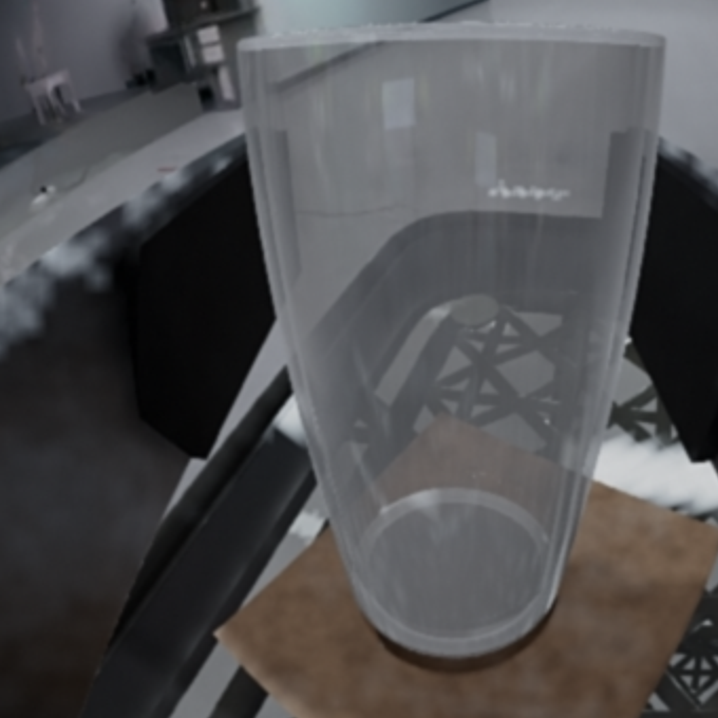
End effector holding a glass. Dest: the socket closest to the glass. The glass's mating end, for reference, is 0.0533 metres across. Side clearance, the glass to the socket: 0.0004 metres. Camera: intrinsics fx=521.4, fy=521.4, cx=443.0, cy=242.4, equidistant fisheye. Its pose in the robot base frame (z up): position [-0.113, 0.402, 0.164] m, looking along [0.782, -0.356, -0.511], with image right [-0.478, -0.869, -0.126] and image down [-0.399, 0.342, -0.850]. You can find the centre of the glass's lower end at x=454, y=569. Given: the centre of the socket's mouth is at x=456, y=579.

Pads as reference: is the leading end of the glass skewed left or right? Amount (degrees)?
right, 1°
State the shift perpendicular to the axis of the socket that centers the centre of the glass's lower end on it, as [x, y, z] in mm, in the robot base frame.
[0.3, 0.2, 0.0]
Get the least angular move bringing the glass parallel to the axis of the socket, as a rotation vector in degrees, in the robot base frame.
[-10, -4, 0]
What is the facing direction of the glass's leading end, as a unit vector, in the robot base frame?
[-0.08, 0.17, -0.98]
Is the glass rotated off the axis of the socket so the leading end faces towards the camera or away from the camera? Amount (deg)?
towards, 7°
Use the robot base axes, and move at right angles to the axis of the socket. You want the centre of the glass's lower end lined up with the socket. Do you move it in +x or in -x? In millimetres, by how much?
+x, 0.3 mm
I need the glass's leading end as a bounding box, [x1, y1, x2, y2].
[352, 495, 557, 659]
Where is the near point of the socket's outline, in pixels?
x=484, y=669
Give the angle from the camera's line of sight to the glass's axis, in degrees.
31°
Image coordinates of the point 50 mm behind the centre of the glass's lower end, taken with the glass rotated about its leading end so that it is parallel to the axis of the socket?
x=424, y=465
